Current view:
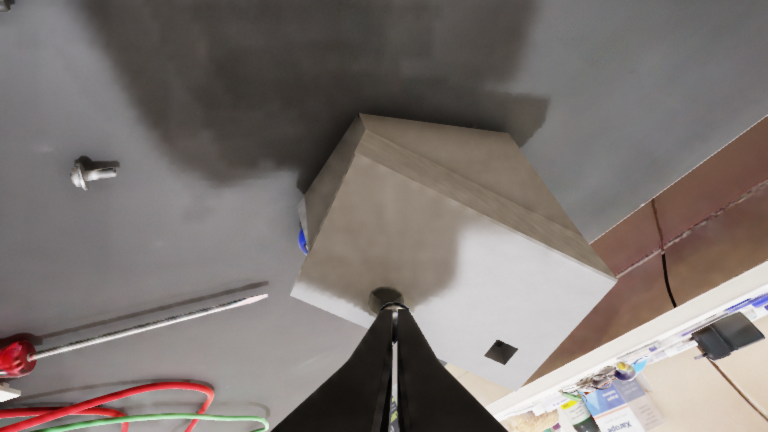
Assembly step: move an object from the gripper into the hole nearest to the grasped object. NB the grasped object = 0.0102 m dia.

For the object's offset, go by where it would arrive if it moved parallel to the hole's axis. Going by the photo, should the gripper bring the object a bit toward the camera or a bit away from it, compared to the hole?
A bit toward the camera, 2.4 mm.
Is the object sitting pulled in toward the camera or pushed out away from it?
Pushed out away from the camera, 2.4 mm.
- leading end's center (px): [395, 313]
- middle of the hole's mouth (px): [385, 301]
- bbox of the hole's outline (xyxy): [367, 286, 403, 316]
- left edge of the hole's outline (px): [367, 300]
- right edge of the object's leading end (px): [412, 315]
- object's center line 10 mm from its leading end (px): [393, 336]
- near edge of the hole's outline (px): [386, 286]
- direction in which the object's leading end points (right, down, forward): [0.08, -0.40, 0.91]
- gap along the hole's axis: 1.9 mm
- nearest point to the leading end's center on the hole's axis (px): [385, 305]
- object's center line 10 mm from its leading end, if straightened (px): [393, 336]
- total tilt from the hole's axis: 1 degree
